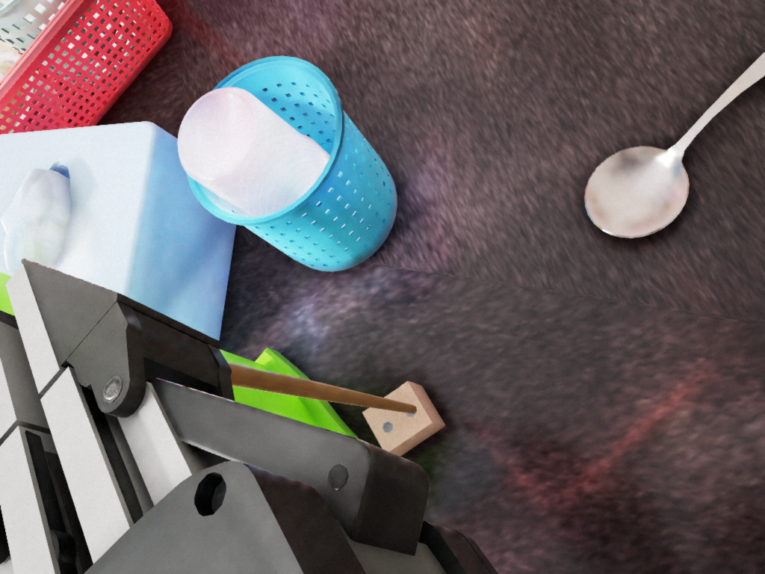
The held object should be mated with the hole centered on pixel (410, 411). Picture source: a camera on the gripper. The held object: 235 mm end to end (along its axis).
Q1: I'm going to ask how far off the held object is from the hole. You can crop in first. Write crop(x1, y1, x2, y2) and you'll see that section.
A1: crop(380, 370, 480, 470)
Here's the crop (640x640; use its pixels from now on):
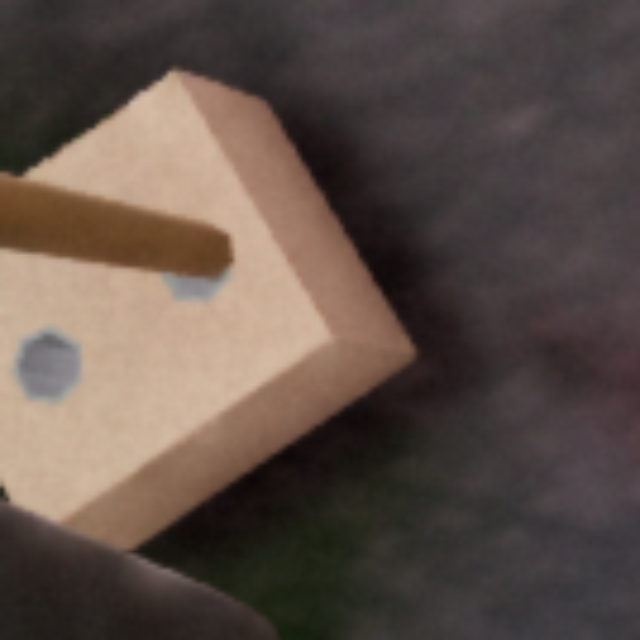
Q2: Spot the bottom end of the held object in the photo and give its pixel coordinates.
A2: [207, 252]
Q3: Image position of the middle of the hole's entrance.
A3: [195, 265]
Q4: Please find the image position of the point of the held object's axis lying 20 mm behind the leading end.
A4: [118, 235]
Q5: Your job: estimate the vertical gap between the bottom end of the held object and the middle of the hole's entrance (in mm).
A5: 21.1
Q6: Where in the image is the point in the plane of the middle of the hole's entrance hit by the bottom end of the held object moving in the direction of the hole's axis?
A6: [291, 273]
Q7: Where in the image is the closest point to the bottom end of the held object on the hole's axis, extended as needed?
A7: [108, 243]
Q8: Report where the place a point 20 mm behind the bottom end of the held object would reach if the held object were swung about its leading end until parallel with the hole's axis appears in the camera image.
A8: [121, 230]
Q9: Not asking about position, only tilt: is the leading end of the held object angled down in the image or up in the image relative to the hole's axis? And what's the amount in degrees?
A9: 1° up
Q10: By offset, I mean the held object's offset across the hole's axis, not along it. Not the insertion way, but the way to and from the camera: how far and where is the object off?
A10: 8.3 mm too close to the camera
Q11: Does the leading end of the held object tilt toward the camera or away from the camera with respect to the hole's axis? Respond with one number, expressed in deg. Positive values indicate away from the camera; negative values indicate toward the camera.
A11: 0
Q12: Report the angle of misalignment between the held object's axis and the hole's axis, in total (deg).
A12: 1
